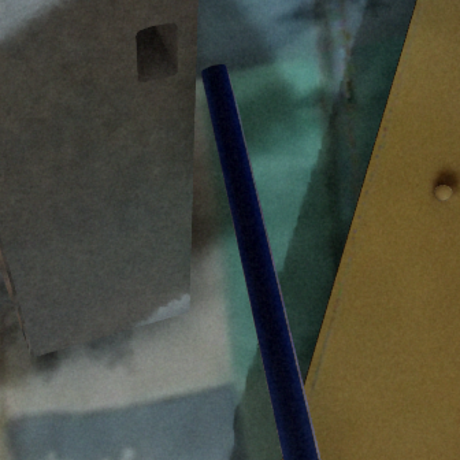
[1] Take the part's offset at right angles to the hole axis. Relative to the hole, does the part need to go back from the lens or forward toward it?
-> Forward toward the lens, 6.6 mm.

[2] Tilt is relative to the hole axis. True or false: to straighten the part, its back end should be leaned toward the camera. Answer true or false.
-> false

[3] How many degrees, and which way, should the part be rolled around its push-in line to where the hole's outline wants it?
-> 15° clockwise.

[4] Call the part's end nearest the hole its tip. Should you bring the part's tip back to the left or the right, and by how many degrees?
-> The left, 9°

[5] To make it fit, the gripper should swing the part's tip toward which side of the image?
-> Left

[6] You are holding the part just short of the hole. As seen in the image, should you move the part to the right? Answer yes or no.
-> No

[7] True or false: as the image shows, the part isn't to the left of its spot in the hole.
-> True
